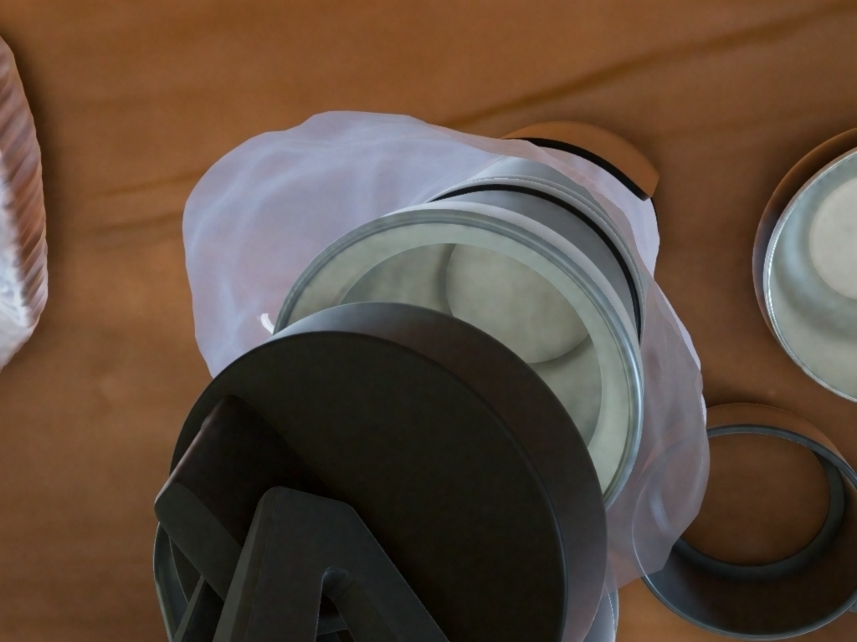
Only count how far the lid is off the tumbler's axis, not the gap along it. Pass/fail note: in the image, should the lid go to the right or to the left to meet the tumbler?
To the right
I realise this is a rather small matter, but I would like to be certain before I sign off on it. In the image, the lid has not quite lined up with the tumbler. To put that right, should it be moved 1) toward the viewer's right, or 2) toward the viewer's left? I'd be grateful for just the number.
1
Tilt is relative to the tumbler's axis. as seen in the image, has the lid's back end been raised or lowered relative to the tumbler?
it's been raised.
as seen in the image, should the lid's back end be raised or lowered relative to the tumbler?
it should be lowered.
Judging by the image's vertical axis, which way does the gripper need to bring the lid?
Up
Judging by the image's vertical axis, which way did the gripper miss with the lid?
Down
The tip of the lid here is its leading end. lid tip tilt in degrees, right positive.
8
